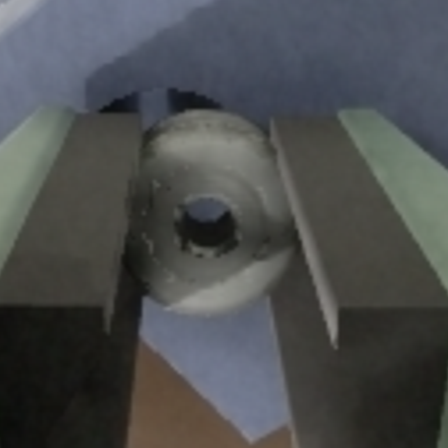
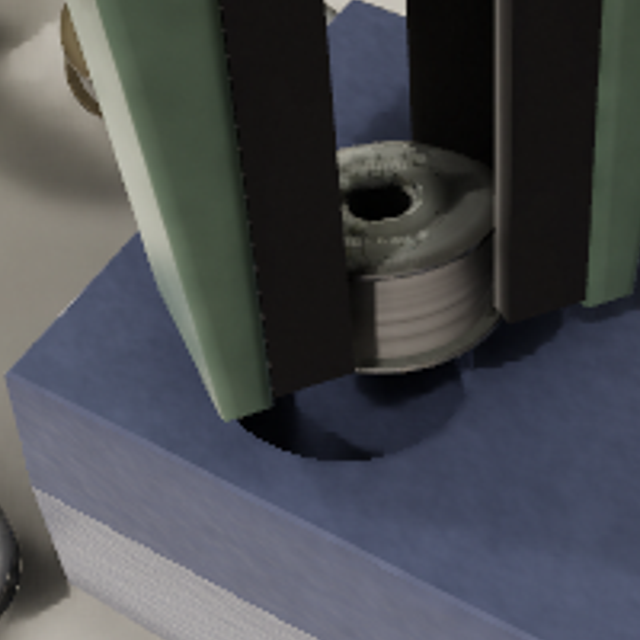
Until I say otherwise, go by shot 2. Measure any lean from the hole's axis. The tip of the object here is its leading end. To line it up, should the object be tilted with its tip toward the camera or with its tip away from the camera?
Tilt it 12° with its tip away from the camera.
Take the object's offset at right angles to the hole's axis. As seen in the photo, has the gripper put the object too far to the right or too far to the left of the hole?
It has put it too far to the right.
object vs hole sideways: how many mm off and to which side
4.5 mm, right
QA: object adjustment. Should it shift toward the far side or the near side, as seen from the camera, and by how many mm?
Near side, 2.3 mm
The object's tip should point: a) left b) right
a
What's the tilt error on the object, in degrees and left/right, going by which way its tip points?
8° right
